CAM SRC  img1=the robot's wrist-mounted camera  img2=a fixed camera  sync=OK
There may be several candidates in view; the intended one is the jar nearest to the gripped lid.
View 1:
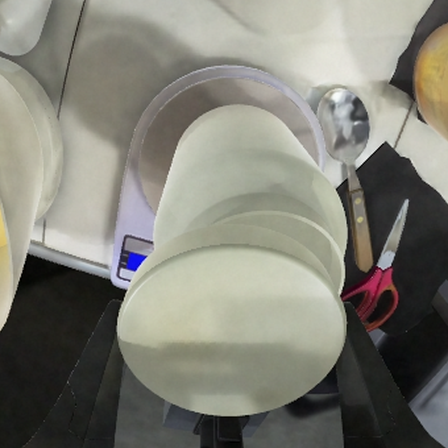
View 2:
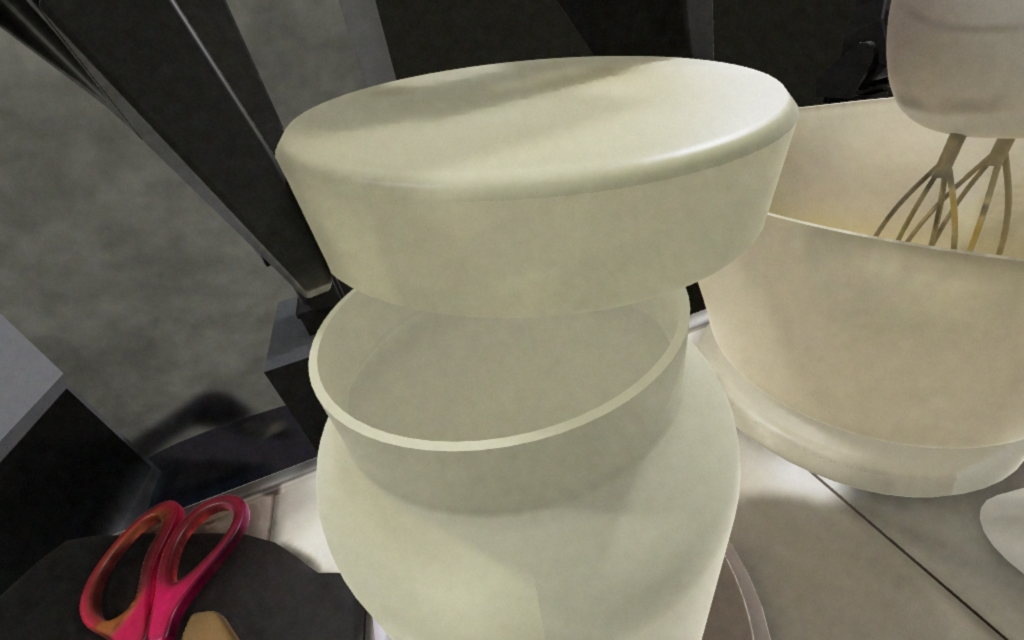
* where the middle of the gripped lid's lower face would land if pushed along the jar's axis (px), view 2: [540, 272]
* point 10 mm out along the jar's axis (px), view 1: [263, 305]
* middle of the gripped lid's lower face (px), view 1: [231, 321]
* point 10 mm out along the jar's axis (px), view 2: [483, 253]

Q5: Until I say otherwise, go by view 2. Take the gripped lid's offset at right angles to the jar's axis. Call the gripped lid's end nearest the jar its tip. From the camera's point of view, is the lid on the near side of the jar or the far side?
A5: The far side.

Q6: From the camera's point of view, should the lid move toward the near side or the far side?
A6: Toward the near side.
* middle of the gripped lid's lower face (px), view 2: [529, 188]

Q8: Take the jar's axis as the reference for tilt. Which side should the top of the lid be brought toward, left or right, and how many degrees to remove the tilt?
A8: Left, 4°

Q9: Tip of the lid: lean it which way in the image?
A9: Right
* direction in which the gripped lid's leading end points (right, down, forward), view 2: [0.08, 0.78, 0.62]
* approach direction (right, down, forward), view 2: [0.15, 0.81, 0.57]

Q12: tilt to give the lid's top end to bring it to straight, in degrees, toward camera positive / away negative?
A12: -4°
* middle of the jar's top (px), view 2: [493, 299]
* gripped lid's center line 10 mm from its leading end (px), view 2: [526, 131]
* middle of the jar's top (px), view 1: [260, 289]
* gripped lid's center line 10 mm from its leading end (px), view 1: [232, 338]
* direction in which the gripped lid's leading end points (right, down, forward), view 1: [-0.04, -0.26, 0.96]
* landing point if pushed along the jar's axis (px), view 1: [229, 290]

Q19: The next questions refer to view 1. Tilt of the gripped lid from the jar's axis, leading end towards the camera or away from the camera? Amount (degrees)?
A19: 5° away

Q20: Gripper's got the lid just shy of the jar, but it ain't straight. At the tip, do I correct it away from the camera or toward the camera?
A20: Toward
